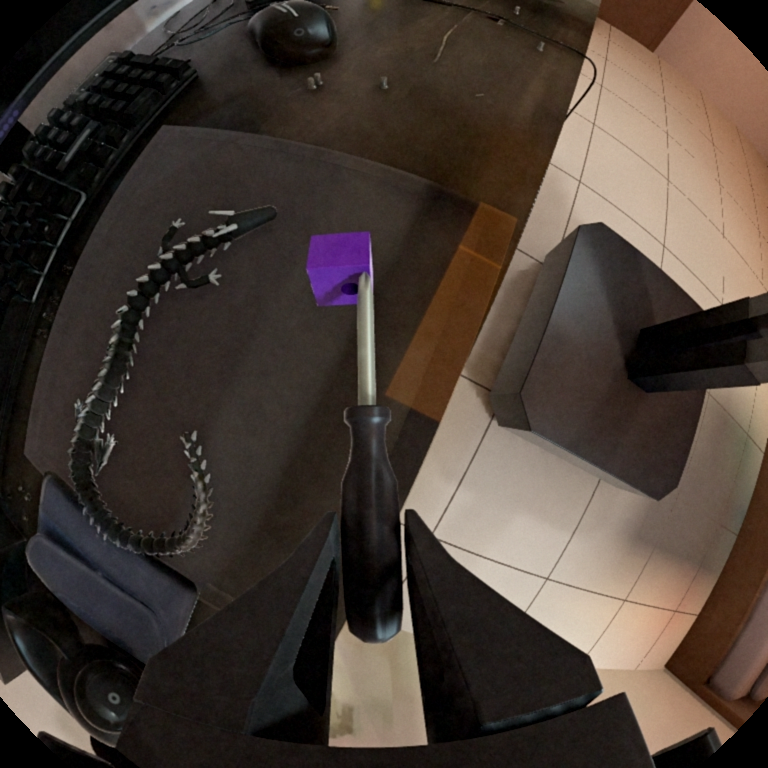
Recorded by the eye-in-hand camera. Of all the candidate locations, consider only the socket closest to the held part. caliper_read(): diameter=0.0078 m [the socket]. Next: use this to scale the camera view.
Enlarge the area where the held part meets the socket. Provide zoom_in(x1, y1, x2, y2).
zoom_in(310, 180, 450, 320)
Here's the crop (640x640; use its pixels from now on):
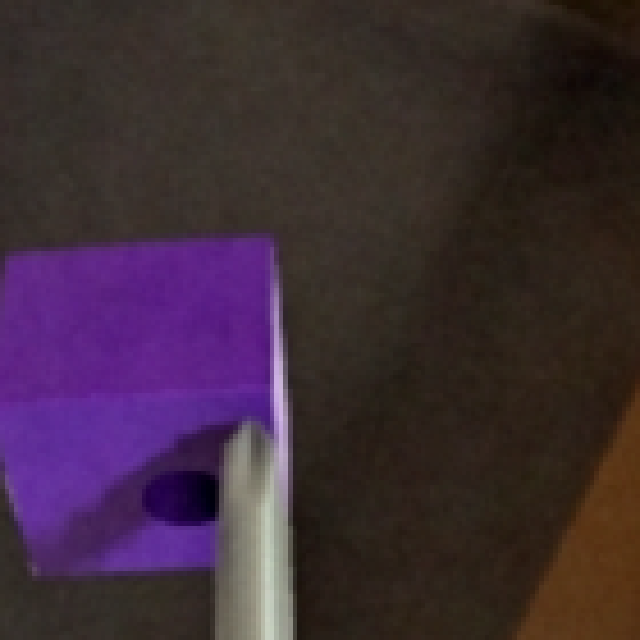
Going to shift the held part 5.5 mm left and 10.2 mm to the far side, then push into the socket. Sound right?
Not yet. Tilt the held part's back end 9 degrees to the near side, pivoting on its leading end. Then make that move, and slide it straight in.
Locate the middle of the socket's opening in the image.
x=185, y=498
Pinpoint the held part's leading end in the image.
x=251, y=423
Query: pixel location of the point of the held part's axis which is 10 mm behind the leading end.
x=252, y=526
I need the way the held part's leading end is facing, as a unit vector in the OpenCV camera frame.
[-0.03, -0.97, 0.26]
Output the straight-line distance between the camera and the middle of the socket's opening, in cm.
14.0 cm
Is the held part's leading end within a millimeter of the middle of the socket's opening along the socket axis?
Yes
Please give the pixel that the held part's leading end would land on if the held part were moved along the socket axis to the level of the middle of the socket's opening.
x=251, y=421
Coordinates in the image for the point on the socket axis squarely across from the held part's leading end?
x=185, y=500
